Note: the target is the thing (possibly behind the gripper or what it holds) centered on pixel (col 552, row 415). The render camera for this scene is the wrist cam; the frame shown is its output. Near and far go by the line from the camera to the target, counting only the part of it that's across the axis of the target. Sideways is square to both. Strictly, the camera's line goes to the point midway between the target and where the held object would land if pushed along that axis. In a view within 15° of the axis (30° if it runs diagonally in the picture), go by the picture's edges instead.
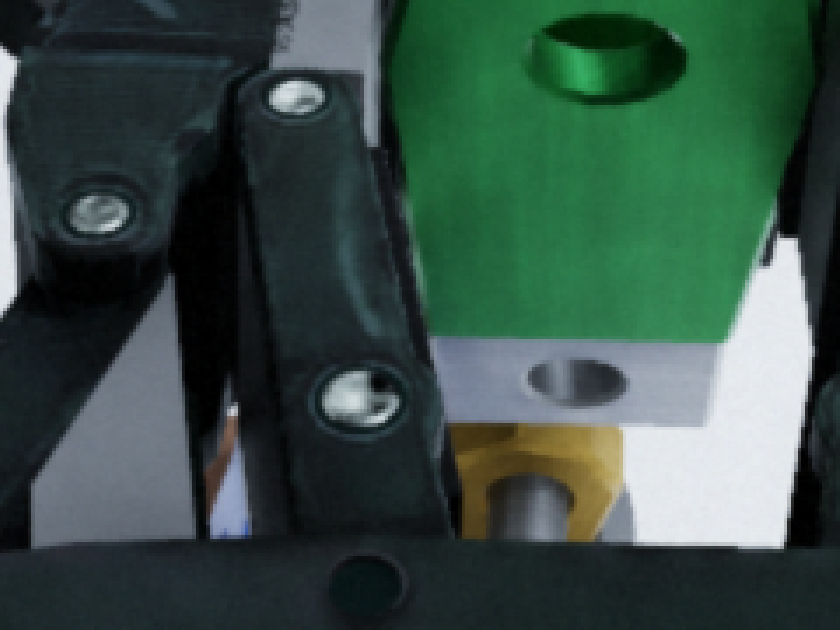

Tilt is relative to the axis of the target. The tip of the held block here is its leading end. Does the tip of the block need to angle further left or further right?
Further left
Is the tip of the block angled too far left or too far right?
Too far right
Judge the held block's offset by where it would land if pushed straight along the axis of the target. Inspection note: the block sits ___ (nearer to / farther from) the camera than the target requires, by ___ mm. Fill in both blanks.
Nearer to, 3 mm
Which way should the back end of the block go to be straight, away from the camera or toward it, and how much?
Away from the camera, 15 degrees.
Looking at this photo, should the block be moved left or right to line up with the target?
It should be moved right.
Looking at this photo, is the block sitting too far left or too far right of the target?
It's sitting too far left.
